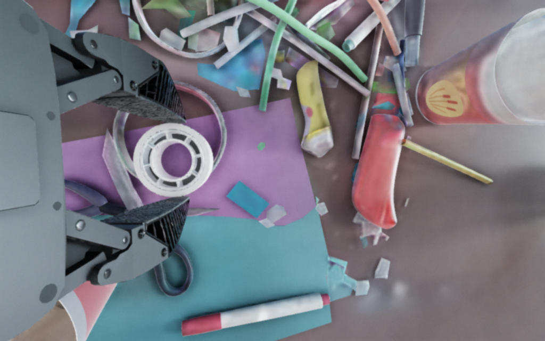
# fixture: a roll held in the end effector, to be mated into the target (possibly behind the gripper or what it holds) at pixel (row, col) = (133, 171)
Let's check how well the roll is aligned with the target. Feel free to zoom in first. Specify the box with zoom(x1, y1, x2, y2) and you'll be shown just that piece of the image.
zoom(30, 30, 280, 280)
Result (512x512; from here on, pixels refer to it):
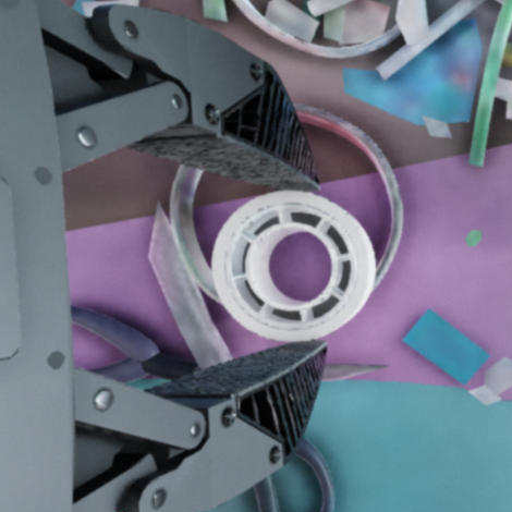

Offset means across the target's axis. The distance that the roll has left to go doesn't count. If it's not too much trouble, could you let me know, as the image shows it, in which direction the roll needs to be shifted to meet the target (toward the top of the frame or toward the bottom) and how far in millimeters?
Toward the top of the frame, 21.3 mm

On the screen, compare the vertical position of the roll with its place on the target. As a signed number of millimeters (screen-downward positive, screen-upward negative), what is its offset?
+21.3 mm

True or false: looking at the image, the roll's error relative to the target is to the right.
True

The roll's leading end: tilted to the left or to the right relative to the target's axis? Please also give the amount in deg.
Right, 3 degrees
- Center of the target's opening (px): [289, 212]
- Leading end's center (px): [305, 266]
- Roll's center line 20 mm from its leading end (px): [292, 266]
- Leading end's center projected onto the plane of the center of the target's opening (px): [309, 266]
